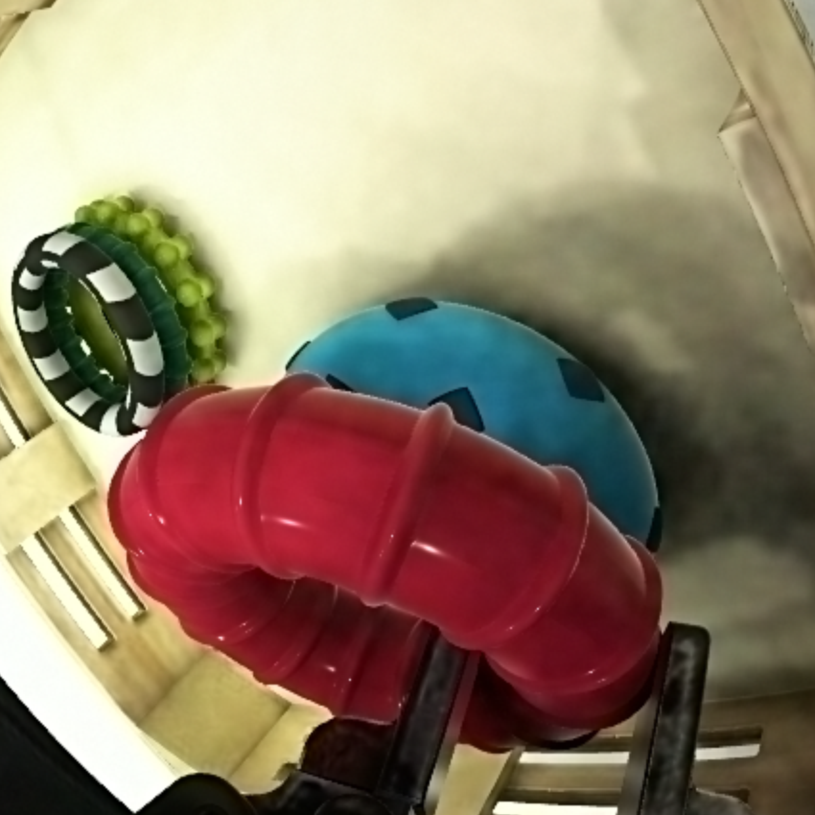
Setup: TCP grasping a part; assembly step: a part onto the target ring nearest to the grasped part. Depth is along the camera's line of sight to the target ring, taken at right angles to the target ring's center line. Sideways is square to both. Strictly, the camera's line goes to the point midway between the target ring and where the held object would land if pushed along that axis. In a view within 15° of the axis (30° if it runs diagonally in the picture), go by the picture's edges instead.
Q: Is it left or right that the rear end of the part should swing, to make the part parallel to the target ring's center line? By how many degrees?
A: 14° left
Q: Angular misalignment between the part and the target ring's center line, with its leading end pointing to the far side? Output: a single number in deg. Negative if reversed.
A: -11
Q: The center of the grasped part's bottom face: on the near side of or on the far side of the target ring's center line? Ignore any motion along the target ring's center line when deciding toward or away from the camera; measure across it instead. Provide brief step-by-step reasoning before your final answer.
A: Leading end at [402, 533], target ring at [422, 538]
Gap along the axis ≈ 21.5 mm
Pushed straight on, it lands at [453, 466]
Its miss has a component of 76.2 px to the near side
Scale that way ≈ 3.21 px/mm
Offset = 76.2 / 3.21 = 23.7 mm
Final answer: Near side
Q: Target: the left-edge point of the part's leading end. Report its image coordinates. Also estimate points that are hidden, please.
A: [191, 429]
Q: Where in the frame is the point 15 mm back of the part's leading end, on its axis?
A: [374, 604]
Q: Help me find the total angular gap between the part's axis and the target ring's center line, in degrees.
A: 18
